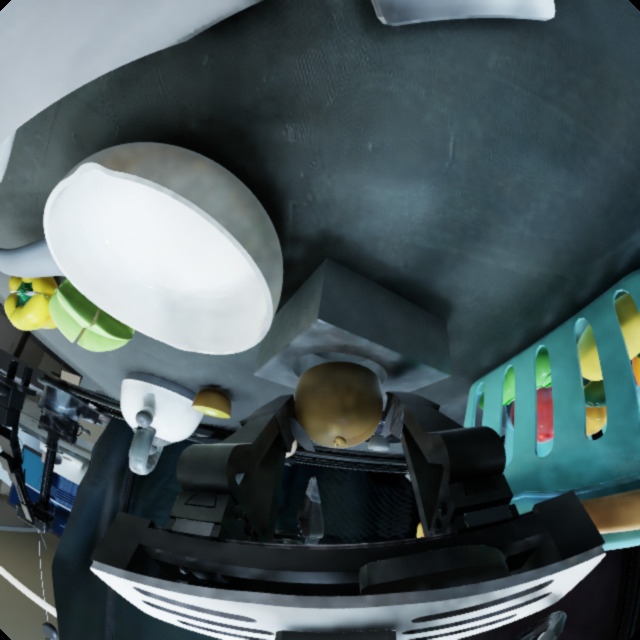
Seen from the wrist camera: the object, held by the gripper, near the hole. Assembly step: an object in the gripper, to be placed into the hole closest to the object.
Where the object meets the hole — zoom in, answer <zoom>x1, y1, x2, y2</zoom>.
<zoom>240, 290, 420, 470</zoom>
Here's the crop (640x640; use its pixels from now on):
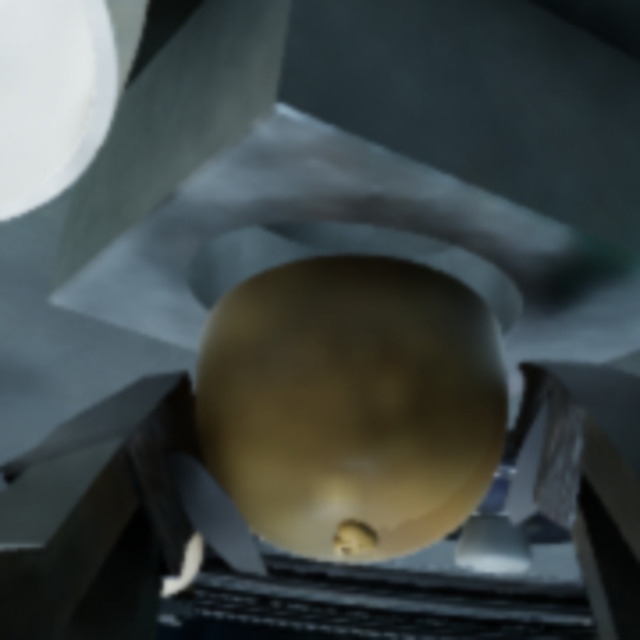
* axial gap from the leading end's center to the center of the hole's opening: 7.1 mm
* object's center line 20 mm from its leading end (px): [352, 462]
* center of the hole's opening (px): [350, 300]
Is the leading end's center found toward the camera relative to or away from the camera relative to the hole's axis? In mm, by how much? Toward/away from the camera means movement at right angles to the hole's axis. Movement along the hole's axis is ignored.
2.8 mm away
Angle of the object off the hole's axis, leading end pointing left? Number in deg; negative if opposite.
+7
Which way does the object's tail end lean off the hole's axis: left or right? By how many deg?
7° right
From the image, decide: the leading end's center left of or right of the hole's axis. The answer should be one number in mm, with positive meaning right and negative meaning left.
+0.4
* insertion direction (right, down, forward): [0.12, -0.83, 0.54]
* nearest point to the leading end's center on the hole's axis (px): [346, 344]
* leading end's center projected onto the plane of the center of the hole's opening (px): [352, 308]
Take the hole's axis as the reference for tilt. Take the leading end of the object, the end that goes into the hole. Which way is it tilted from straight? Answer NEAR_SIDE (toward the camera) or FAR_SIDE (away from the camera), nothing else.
FAR_SIDE
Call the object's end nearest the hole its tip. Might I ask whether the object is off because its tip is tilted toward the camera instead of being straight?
No
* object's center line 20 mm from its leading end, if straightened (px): [334, 476]
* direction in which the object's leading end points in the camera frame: [0.00, -0.64, 0.77]
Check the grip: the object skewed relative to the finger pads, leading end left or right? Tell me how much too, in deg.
0°
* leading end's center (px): [348, 350]
